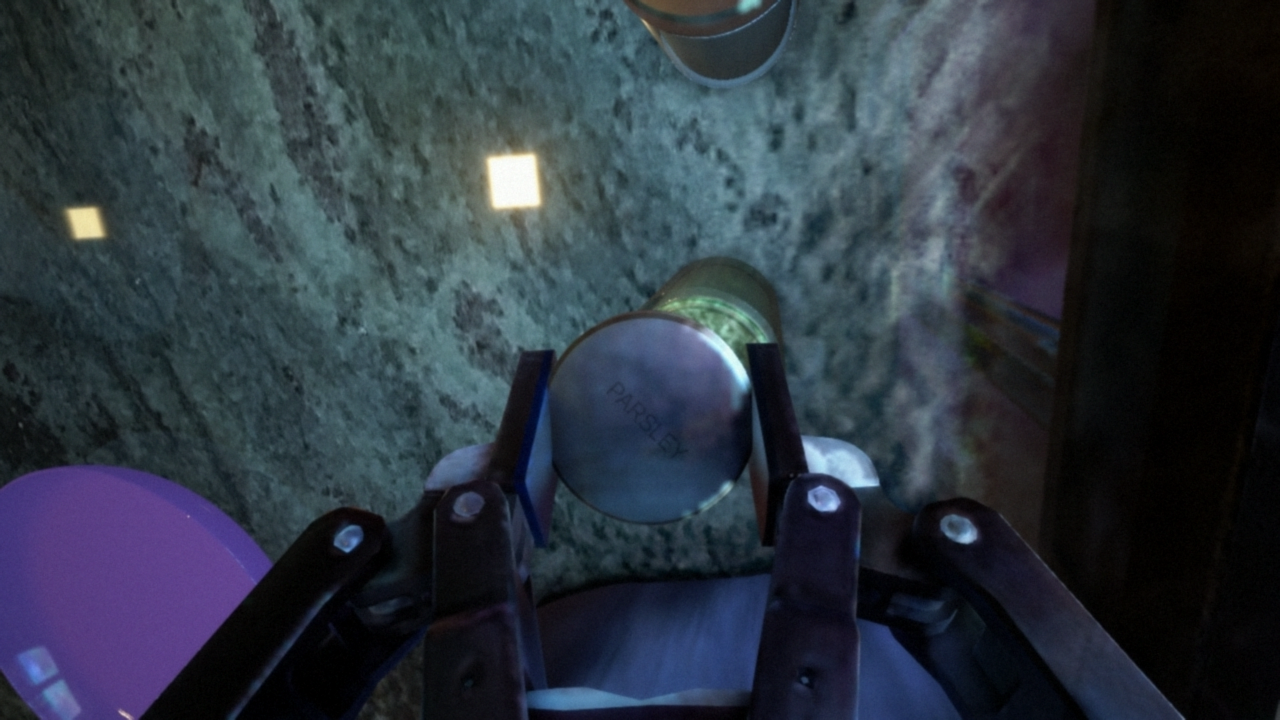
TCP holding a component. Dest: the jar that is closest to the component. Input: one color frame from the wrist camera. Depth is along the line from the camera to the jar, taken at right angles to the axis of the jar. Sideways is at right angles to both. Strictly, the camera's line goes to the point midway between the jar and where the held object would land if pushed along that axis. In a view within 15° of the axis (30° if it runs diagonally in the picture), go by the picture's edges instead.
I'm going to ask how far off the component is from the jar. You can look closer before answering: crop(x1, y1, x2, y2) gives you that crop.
crop(450, 220, 840, 610)
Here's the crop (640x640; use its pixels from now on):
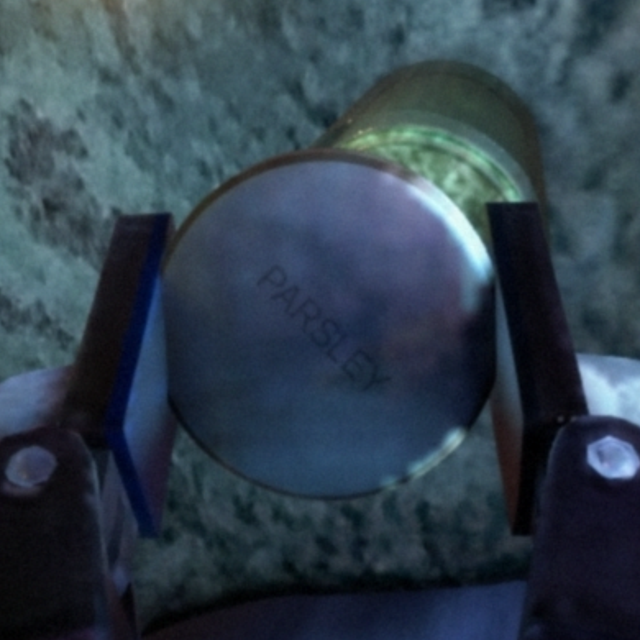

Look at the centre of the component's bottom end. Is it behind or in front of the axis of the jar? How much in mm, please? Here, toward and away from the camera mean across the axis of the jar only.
Behind, 5.8 mm

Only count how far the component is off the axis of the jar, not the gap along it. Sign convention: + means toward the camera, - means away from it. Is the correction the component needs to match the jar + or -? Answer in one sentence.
The correction is +.

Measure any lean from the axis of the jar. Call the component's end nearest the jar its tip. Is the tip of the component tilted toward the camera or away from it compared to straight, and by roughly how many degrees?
Away from the camera, 12°

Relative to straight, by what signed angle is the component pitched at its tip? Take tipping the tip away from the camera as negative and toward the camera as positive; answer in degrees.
-12°

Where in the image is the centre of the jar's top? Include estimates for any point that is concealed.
(400, 265)

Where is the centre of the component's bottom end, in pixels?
(328, 311)

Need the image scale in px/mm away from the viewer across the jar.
6.5

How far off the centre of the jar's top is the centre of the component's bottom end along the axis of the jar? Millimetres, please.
13.1 mm

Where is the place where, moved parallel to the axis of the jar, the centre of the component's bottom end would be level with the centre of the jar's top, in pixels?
(343, 281)

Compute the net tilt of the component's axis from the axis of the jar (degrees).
12°
